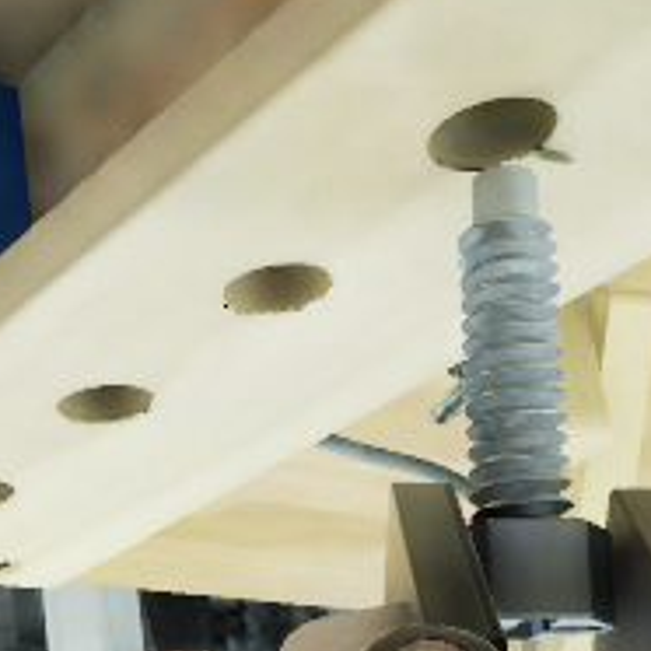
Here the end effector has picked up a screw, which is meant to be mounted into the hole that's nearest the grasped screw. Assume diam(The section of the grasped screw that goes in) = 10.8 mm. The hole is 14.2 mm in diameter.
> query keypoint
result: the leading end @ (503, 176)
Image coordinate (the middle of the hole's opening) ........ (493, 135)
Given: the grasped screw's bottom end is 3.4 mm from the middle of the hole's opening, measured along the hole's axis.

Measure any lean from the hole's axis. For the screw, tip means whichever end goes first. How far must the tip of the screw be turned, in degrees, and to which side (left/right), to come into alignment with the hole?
8 degrees, left

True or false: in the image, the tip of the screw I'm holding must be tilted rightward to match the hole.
False

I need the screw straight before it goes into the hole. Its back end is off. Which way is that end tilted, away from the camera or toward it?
Away from the camera.

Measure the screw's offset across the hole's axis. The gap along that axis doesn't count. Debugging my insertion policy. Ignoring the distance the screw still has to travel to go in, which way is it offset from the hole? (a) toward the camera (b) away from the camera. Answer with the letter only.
b

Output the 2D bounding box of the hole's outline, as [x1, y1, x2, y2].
[430, 97, 558, 169]

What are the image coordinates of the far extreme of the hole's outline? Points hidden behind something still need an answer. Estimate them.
(500, 166)

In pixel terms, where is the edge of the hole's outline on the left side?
(429, 151)

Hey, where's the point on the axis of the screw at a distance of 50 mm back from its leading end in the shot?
(527, 618)

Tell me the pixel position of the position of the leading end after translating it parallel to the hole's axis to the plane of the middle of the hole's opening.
(497, 149)

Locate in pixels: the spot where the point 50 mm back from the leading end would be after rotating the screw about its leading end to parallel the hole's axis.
(595, 602)
